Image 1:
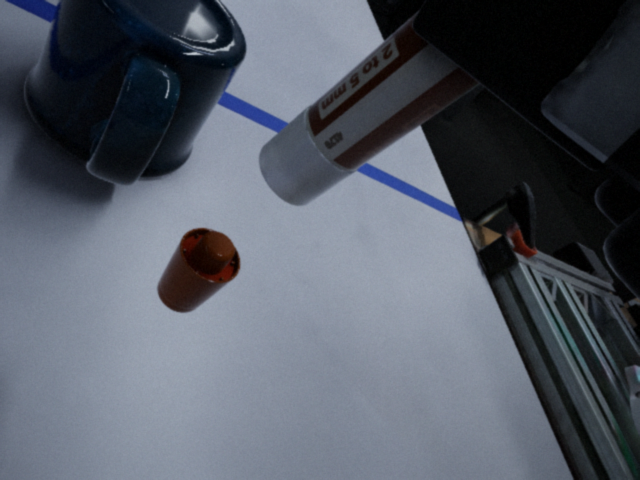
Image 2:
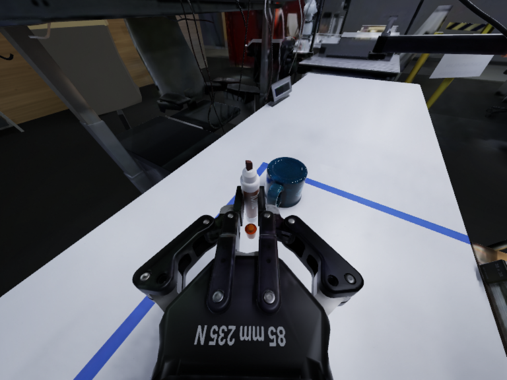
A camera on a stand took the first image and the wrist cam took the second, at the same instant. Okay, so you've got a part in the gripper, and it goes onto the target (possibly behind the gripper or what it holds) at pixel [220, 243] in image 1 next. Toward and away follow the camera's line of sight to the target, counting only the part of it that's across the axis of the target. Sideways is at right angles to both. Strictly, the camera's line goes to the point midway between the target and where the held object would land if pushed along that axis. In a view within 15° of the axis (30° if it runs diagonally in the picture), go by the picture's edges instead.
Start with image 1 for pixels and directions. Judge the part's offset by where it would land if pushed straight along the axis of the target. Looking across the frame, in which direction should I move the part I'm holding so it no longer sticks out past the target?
To the left.

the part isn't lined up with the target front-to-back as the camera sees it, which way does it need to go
forward, toward the camera

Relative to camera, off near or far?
Far

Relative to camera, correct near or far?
Near

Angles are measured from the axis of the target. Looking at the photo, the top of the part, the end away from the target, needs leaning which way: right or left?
left

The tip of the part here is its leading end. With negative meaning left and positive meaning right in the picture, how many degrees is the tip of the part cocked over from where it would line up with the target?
-9°

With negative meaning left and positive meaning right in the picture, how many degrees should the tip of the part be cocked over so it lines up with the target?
9°

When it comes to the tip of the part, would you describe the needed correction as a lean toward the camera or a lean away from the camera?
Toward

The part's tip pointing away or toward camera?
away

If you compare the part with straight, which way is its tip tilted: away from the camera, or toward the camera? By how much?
Away from the camera, 4 degrees
